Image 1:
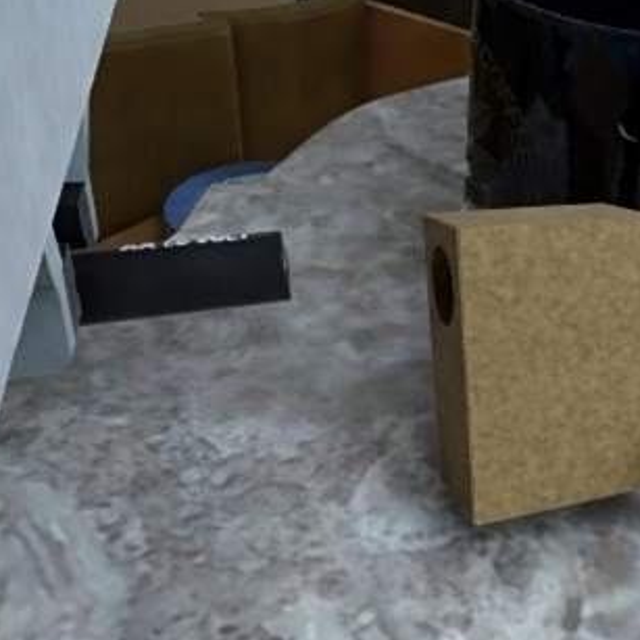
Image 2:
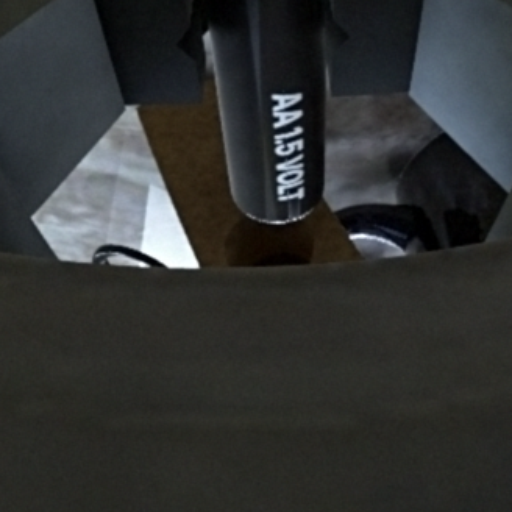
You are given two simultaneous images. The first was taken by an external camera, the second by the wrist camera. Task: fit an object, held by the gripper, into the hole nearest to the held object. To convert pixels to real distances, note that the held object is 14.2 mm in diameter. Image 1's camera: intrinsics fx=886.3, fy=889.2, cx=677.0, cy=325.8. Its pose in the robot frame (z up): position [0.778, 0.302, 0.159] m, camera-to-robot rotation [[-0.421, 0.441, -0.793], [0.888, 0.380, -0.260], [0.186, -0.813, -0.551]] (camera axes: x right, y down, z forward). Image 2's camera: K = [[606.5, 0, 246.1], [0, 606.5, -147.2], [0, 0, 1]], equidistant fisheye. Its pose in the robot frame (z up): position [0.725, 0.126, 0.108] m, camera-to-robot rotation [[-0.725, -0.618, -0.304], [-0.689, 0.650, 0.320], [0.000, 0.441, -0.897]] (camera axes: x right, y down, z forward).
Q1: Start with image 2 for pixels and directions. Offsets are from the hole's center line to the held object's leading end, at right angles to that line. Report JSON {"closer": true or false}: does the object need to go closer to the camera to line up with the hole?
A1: {"closer": false}
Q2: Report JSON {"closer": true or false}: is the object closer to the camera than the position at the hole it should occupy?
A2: {"closer": true}
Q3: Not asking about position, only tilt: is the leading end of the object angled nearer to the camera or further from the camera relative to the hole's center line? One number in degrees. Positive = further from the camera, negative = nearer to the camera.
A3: -4.4
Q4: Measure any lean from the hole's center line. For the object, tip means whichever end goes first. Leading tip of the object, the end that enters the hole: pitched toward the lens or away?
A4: Toward the lens
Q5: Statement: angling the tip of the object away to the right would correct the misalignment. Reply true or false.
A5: true
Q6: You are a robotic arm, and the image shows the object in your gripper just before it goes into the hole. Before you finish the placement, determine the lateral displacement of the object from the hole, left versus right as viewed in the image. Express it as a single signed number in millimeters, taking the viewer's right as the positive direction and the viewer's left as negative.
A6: +4.0 mm
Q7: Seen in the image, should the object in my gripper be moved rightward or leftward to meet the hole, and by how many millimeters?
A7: Leftward, 4.0 mm
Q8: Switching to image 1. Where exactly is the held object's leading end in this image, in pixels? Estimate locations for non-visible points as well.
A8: (288, 265)
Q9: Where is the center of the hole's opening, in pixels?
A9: (442, 285)
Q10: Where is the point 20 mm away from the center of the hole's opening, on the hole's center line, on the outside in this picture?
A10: (344, 294)
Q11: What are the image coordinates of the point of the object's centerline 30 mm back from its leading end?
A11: (116, 284)
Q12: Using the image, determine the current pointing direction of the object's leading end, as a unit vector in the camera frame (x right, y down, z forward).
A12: [0.92, -0.14, 0.36]
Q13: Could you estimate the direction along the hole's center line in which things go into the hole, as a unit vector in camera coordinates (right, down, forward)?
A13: [0.88, -0.12, 0.47]
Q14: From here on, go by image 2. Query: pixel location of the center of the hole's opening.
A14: (269, 246)
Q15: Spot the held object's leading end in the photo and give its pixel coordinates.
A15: (278, 189)
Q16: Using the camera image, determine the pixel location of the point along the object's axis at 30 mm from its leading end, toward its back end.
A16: (268, 42)
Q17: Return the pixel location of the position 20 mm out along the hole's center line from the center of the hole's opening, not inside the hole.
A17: (254, 196)
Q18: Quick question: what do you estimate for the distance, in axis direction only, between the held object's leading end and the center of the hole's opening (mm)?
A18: 29.6 mm
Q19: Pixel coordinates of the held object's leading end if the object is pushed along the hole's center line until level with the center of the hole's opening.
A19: (295, 265)
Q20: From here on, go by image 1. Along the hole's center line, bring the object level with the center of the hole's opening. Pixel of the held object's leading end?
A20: (437, 254)
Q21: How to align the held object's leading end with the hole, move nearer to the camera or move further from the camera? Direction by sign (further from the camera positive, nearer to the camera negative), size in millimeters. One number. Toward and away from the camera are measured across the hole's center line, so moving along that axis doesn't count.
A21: -1.5
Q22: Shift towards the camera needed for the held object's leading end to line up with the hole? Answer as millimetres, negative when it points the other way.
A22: 1.5
